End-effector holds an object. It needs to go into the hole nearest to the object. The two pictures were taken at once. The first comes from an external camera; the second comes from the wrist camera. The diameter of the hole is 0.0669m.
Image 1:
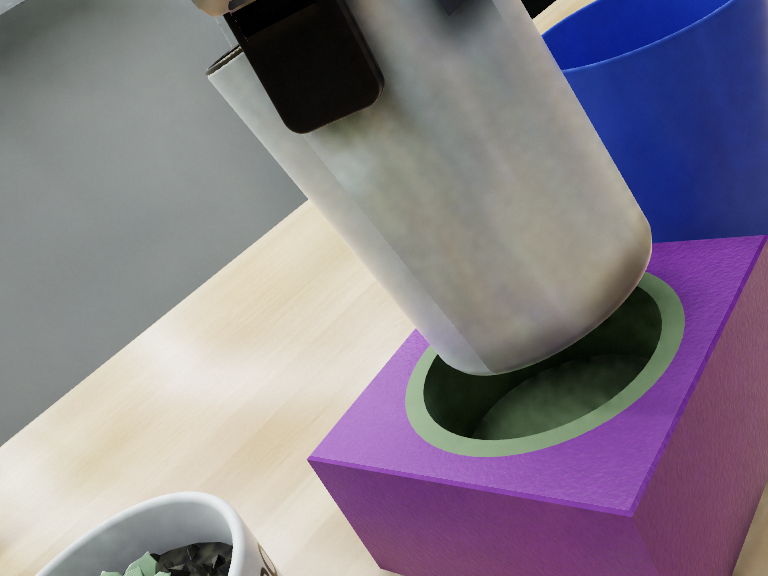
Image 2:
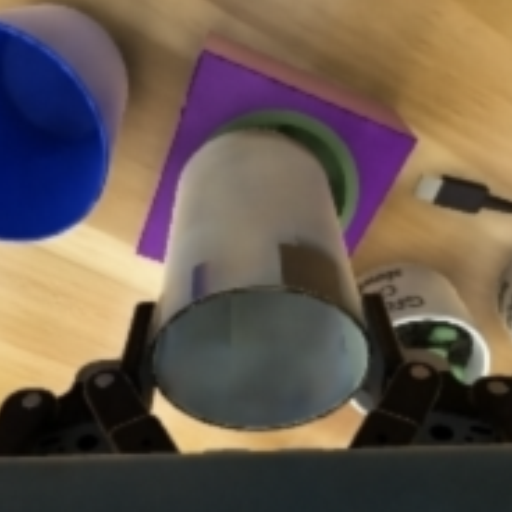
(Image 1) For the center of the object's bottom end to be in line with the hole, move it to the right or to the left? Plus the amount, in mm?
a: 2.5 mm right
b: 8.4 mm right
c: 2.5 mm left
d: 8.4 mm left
d
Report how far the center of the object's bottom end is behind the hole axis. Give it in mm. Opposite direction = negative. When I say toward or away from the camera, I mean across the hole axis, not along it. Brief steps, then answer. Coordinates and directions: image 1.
Image 1: leading end at [545, 295], hole at [536, 350]
Image 2: leading end at [252, 195], hole at [272, 197]
Let g be the gap along the axis, d the offset away from image 1's camera, and s the offset to the right in image 1
s ≈ 8.4 mm
In image 1 it looks 12.5 mm out along the axis: 0.84 g + 0.54 d - 0.01 s = 12.5
In image 2 it looks -8.3 mm across the axis (right is positive): -0.98 d - 0.19 s = -8.3
Solving: g = 10.6 mm, d = 6.8 mm
=> +6.8
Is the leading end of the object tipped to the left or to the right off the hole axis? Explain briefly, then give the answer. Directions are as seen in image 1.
Leading end at [545, 295]
50 mm back along its center line: [441, 147]
If it were straight, that would be at [471, 133]
The difference has a component of 33.1 px to the left
At about 4.1 px/mm, that's 33.1 / 4.1 = 8.1 mm
Its tail end leans asin(8.1 / 50) = 9° that way, so its leading end points to the right
=> right
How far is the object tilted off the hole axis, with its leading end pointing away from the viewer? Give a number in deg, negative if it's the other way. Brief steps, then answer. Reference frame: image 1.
If it were straight, the object would be seen about 60° from end-on
It's seen about 63° from end-on
Its tail end leans 63 - 60 = 3° away from the viewer, so its leading end points toward the viewer
=> -3
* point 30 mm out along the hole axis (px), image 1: [493, 260]
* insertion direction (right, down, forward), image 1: [0.44, 0.80, 0.41]
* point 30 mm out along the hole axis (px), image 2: [275, 227]
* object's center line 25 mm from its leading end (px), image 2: [254, 229]
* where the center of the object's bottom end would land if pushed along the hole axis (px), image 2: [252, 185]
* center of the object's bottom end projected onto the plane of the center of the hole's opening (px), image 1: [559, 326]
